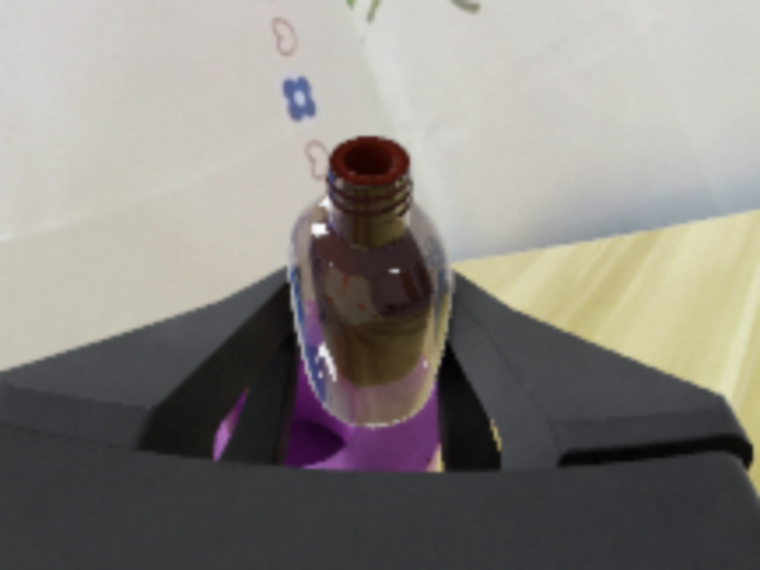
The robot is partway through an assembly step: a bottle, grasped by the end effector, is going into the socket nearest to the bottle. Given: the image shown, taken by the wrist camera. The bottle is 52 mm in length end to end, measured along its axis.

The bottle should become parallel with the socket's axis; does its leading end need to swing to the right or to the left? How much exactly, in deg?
left, 1 deg

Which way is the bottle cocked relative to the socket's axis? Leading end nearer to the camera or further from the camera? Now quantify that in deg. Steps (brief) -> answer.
If it were straight, the bottle would be seen about 42° from end-on
It's seen about 34° from end-on
Its back end leans 42 - 34 = 8° nearer to the camera, so its leading end points further from the camera
Answer: further, 8 deg

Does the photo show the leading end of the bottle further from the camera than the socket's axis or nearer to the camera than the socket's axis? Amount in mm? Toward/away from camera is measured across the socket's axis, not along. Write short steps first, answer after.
Leading end at (367,363), socket at (287,400)
Gap along the axis ≈ 13.5 mm
Pushed straight in, it lands at (367,403)
Its miss has a component of 7.4 px nearer to the camera
Scale that way ≈ 3.52 px/mm
Offset = 7.4 / 3.52 = 2.1 mm
Answer: nearer, 2.1 mm
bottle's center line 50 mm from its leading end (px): (369,171)
